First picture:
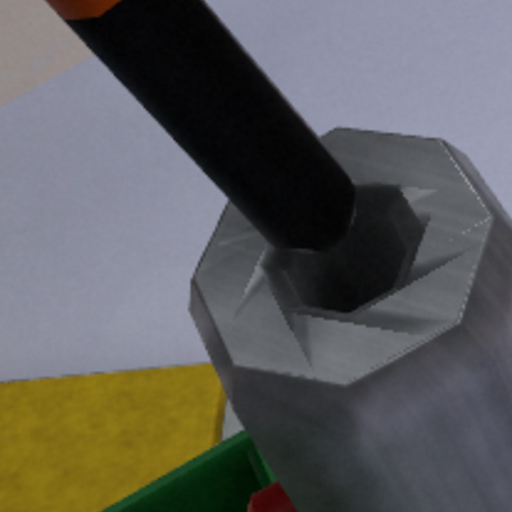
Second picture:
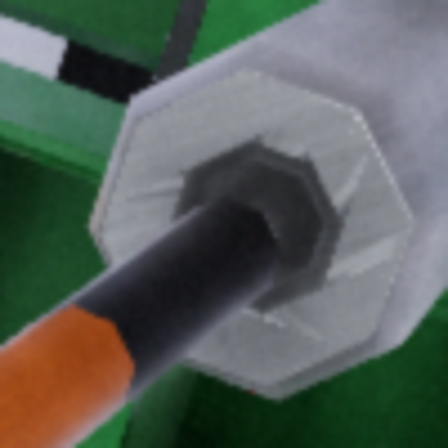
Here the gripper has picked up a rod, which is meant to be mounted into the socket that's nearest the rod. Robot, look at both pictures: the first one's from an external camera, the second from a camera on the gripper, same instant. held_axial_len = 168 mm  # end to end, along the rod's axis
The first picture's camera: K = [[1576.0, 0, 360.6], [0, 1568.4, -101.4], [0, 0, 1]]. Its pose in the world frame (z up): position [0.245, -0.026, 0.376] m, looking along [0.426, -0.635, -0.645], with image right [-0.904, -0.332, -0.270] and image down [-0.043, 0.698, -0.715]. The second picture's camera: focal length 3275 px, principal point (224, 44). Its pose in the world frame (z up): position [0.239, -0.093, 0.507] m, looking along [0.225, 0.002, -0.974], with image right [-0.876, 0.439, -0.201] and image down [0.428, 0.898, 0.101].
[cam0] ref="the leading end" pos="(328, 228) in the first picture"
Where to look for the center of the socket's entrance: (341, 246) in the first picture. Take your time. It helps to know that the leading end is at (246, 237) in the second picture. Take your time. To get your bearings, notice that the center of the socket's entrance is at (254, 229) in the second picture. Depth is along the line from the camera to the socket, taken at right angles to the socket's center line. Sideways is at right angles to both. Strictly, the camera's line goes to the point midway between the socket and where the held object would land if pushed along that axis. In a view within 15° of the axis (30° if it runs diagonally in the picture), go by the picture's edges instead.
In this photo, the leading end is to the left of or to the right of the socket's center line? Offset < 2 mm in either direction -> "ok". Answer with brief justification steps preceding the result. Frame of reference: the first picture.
Leading end at (328, 228), socket at (341, 246)
Gap along the axis ≈ 2.4 mm
Pushed straight in, it lands at (338, 247)
Its miss has a component of 3.3 px left
Scale that way ≈ 14.01 px/mm
Offset = 3.3 / 14.01 = 0.2 mm
So: ok
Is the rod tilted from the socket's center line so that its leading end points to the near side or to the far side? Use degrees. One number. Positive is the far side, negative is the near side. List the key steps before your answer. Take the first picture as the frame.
Leading end at (328, 228)
20 mm back along its center line: (174, 53)
If it were straight, that would be at (238, 44)
The difference has a component of 26.6 px to the far side
At about 10.73 px/mm, that's 26.6 / 10.73 = 2.5 mm
Its rear end leans asin(2.5 / 20) = 7° that way, so its leading end points to the near side
So: -7
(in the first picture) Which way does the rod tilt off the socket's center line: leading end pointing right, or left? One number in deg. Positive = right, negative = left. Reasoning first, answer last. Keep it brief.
Leading end at (328, 228)
20 mm back along its center line: (174, 53)
If it were straight, that would be at (238, 44)
The difference has a component of 62.0 px left
At about 15.94 px/mm, that's 62.0 / 15.94 = 3.9 mm
Its rear end leans asin(3.9 / 20) = 11° that way, so its leading end points right
So: +11
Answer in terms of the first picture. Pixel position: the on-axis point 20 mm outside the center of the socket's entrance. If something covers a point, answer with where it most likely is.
(253, 67)
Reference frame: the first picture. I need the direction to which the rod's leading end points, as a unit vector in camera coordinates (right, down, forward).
[0.48, 0.68, 0.55]
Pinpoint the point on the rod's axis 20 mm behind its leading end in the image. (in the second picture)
(129, 326)
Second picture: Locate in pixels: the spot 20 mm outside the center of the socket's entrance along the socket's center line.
(194, 277)
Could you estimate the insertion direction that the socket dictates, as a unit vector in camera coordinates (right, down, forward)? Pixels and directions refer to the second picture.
[0.20, -0.10, 0.97]
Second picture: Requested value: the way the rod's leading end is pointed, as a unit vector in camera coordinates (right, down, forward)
[0.38, -0.23, 0.90]
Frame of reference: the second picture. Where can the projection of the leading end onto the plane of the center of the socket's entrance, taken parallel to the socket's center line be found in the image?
(253, 231)
